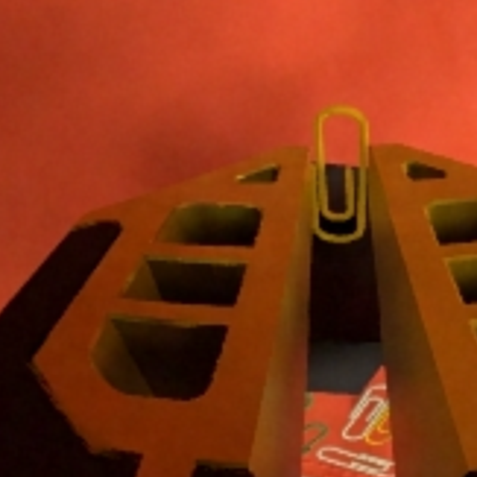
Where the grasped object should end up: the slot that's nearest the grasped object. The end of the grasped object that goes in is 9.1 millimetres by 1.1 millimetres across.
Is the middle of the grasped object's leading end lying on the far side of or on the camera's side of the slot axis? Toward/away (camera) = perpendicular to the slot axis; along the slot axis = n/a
camera's side
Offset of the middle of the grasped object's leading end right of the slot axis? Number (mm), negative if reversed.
3.9
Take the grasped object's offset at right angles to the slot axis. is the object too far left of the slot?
no
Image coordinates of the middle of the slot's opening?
(321, 225)
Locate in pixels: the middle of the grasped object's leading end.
(338, 240)
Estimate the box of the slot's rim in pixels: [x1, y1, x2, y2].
[281, 207, 359, 243]
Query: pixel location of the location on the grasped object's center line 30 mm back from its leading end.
(334, 130)
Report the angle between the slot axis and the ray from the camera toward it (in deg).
35°
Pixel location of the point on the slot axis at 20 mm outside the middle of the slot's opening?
(342, 159)
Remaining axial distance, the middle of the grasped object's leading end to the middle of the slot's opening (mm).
1.9 mm
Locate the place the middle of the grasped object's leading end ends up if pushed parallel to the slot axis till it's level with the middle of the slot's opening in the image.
(336, 246)
